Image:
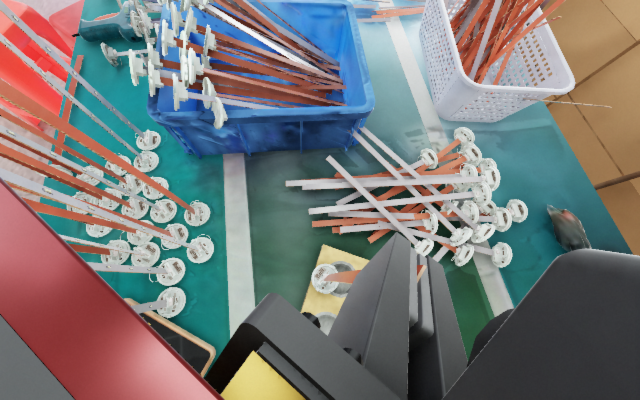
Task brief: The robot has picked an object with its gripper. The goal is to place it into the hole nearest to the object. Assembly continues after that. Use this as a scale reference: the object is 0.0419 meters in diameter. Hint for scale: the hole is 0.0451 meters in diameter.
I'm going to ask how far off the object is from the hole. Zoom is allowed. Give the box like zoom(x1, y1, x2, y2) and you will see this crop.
zoom(270, 230, 370, 330)
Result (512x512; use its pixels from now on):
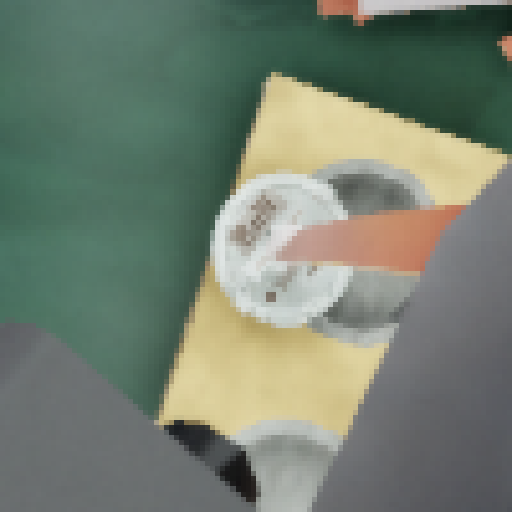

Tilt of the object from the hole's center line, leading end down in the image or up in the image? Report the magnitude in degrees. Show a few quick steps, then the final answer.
Leading end at (283, 246)
50 mm back along its center line: (299, 248)
If it were straight, that would be at (302, 246)
The difference has a component of 1.6 px down in the image
At about 4.14 px/mm, that's 1.6 / 4.14 = 0.4 mm
Its back end leans asin(0.4 / 50) = 0° that way
Final answer: 0°

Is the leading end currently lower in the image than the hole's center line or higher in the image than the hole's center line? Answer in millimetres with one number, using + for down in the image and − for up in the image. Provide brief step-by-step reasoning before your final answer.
Leading end at (283, 246), hole at (362, 249)
Gap along the axis ≈ 8.0 mm
Pushed straight in, it lands at (280, 246)
Its miss has a component of 2.7 px up in the image
Scale that way ≈ 3.49 px/mm
Offset = 2.7 / 3.49 = 0.8 mm
Final answer: -0.8

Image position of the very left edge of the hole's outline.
(286, 249)

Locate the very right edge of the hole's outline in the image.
(437, 249)
